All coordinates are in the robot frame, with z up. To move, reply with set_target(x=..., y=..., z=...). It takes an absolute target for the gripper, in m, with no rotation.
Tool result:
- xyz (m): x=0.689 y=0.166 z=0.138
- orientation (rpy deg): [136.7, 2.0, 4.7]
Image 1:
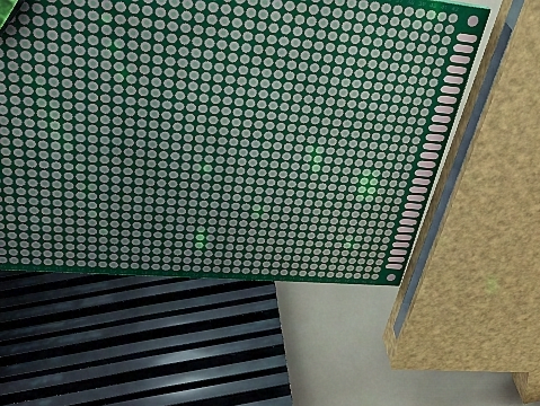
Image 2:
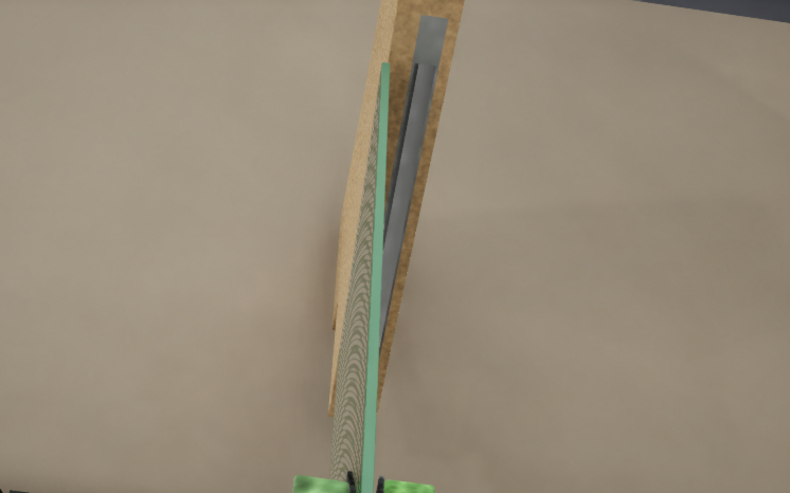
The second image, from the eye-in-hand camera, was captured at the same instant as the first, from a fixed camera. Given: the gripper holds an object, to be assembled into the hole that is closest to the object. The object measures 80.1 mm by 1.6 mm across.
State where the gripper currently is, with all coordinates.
x=0.689 y=0.166 z=0.138
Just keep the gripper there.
set_target(x=0.689, y=0.166, z=0.138)
